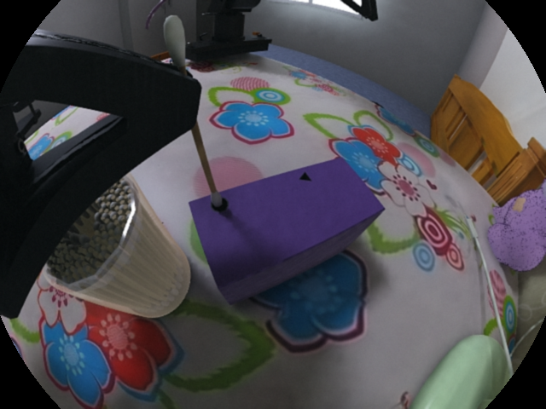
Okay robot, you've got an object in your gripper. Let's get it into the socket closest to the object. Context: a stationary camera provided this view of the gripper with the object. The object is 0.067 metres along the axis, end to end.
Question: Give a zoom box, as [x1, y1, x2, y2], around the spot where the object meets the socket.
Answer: [150, 140, 250, 240]
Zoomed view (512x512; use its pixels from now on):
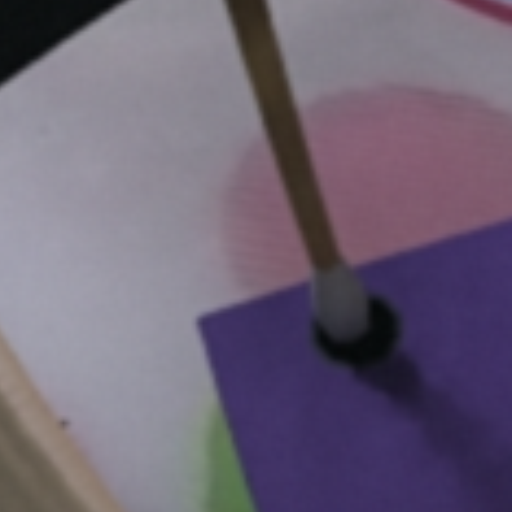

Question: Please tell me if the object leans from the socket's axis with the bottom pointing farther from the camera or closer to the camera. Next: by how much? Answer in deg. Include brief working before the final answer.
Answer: If it were straight, the object would be seen about 35° from end-on
It's seen about 35° from end-on
Its top leans 35 - 35 = 0°
Answer: 0 degrees

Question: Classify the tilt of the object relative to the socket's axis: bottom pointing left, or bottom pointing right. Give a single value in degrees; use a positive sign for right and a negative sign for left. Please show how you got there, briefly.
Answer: Bottom at [350, 333]
30 mm back along its center line: [257, 44]
If it were straight, that would be at [306, 33]
The difference has a component of 49.9 px left
At about 17.69 px/mm, that's 49.9 / 17.69 = 2.8 mm
Its top leans asin(2.8 / 30) = 5° that way, so its bottom points right
Answer: 5

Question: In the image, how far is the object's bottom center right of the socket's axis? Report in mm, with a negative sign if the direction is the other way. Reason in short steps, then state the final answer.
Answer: Bottom at [350, 333], socket at [356, 329]
Gap along the axis ≈ 0.5 mm
Pushed straight in, it lands at [351, 336]
Its miss has a component of 6.0 px left
Scale that way ≈ 12.6 px/mm
Offset = 6.0 / 12.6 = 0.5 mm
Answer: -0.5

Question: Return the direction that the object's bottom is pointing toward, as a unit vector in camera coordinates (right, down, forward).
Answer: [-0.03, 0.54, 0.84]

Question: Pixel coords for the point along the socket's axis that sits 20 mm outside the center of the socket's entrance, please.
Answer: [329, 152]

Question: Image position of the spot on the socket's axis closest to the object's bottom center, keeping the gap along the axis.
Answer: [355, 325]
